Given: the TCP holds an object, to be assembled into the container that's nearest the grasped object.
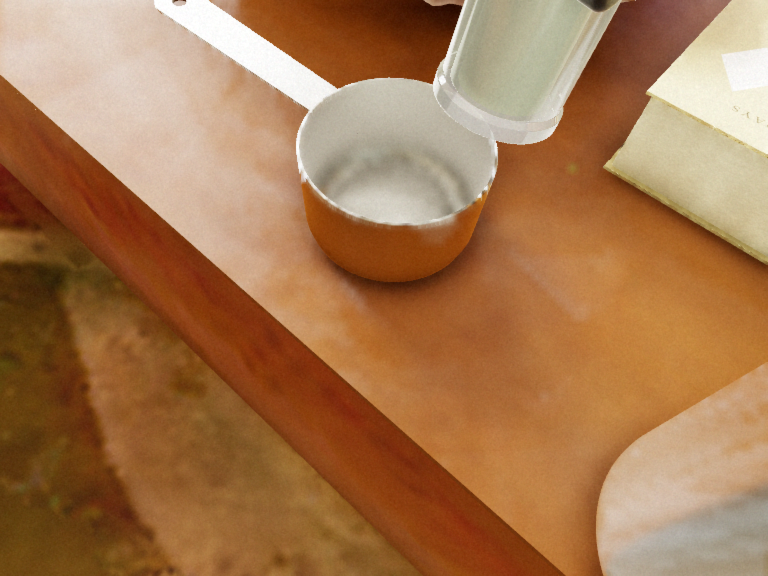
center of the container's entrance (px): (398, 144)
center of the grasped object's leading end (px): (494, 102)
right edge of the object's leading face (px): (555, 122)
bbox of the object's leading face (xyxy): [432, 65, 555, 145]
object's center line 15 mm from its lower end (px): (519, 47)
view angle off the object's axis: 61°
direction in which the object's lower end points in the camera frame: [-0.22, 0.60, 0.77]
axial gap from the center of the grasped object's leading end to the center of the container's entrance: 12.6 mm
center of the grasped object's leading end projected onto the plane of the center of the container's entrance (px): (484, 139)
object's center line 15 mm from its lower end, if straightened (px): (510, 50)
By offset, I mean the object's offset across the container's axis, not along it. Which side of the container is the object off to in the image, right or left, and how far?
Right, 22.7 mm
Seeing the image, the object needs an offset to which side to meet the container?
The left
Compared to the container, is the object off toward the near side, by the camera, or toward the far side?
Toward the far side, 7.8 mm.
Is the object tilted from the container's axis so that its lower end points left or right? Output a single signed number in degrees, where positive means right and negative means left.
-8
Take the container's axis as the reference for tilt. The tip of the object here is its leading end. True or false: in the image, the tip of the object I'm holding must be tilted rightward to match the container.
True
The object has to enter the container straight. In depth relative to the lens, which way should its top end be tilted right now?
Toward the lens
